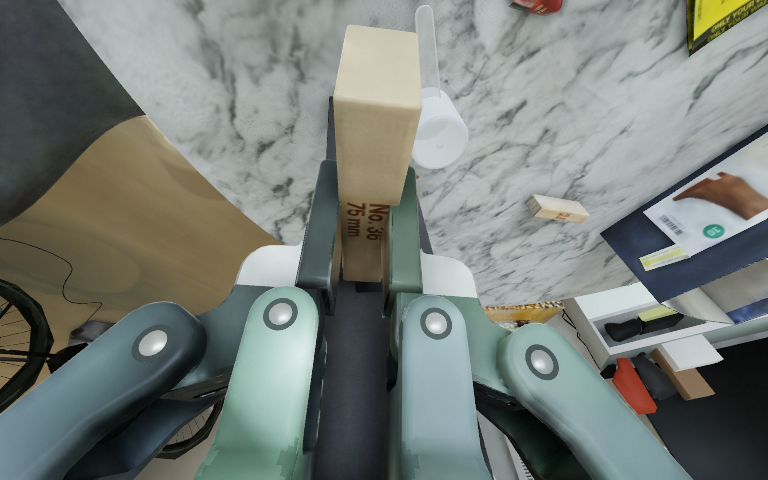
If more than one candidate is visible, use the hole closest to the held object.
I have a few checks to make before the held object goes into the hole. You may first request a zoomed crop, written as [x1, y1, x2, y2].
[140, 0, 550, 410]
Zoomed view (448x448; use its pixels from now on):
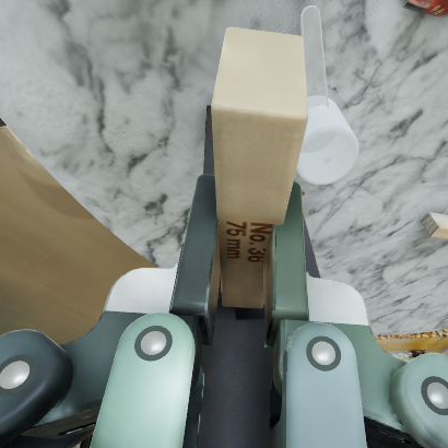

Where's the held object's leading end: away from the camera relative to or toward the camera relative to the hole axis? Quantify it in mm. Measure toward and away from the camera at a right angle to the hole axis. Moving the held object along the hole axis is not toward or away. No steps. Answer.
Toward, 1 mm

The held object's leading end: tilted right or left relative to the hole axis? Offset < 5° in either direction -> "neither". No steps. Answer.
neither

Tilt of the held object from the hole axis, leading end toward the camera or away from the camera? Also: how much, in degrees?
Away, 10°

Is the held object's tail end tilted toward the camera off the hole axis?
Yes

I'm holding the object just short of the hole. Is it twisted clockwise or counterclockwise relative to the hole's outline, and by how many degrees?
Clockwise, 6 degrees.
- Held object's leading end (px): [244, 277]
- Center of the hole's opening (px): [257, 286]
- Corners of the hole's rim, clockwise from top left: [233, 259], [276, 259], [285, 317], [235, 319]
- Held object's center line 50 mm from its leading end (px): [253, 176]
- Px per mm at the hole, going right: 2.6
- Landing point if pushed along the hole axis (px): [244, 286]
